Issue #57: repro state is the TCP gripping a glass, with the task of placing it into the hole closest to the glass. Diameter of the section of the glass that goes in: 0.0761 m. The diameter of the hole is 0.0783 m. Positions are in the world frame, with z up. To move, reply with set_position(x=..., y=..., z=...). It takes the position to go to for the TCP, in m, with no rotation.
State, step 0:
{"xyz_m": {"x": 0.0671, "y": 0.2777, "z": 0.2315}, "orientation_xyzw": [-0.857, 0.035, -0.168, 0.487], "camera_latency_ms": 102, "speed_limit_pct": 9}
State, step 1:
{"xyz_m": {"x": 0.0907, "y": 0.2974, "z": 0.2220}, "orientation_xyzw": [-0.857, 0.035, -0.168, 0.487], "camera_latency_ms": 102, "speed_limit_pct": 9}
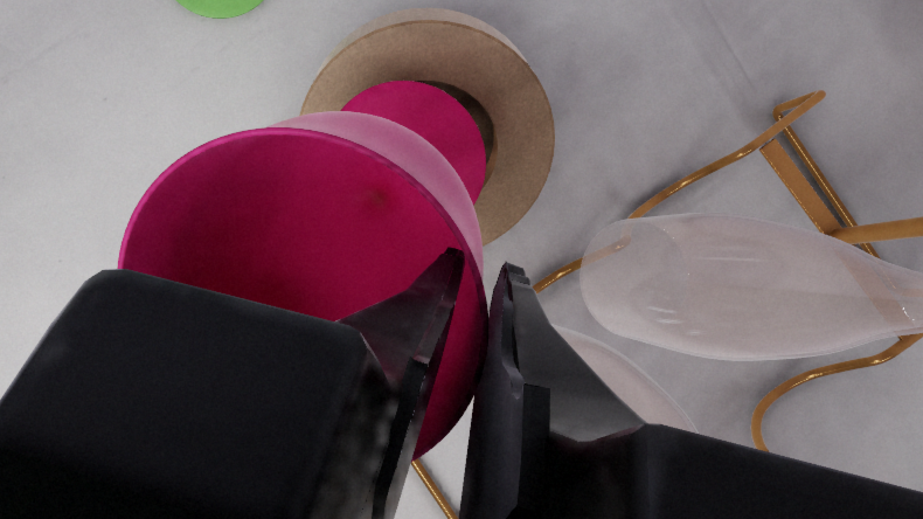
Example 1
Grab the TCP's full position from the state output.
{"x": 0.0907, "y": 0.2974, "z": 0.2220}

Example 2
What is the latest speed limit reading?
9%

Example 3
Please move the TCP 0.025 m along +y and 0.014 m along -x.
set_position(x=0.0767, y=0.3224, z=0.2220)

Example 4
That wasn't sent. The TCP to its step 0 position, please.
set_position(x=0.0671, y=0.2777, z=0.2315)
